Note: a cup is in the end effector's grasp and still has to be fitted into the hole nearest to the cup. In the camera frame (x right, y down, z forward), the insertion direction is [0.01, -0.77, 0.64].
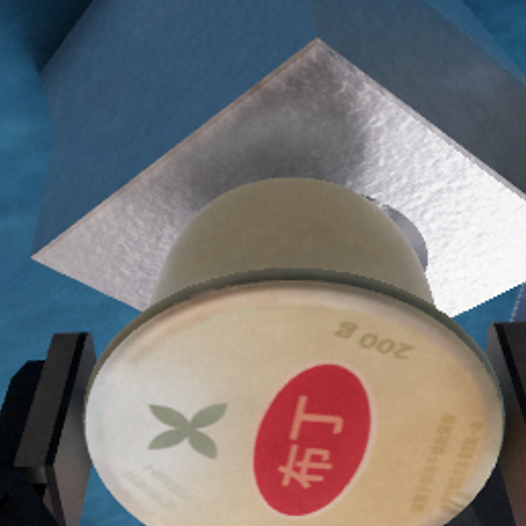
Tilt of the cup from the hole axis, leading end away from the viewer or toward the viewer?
Away
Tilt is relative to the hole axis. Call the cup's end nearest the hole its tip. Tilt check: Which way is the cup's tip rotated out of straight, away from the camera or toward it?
The tip is rotated 16° away from the camera.
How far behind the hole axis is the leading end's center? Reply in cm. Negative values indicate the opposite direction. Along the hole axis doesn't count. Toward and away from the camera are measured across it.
-2.1
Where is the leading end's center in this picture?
(291, 272)
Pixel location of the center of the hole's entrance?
(303, 266)
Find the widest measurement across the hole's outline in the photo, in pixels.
249 px
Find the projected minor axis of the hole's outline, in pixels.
145 px
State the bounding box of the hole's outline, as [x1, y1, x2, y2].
[178, 186, 427, 332]
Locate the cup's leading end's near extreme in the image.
(288, 173)
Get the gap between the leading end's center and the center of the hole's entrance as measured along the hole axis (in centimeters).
1.6 cm
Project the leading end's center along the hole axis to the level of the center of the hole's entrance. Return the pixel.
(289, 216)
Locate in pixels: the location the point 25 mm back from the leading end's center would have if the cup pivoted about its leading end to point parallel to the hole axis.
(293, 369)
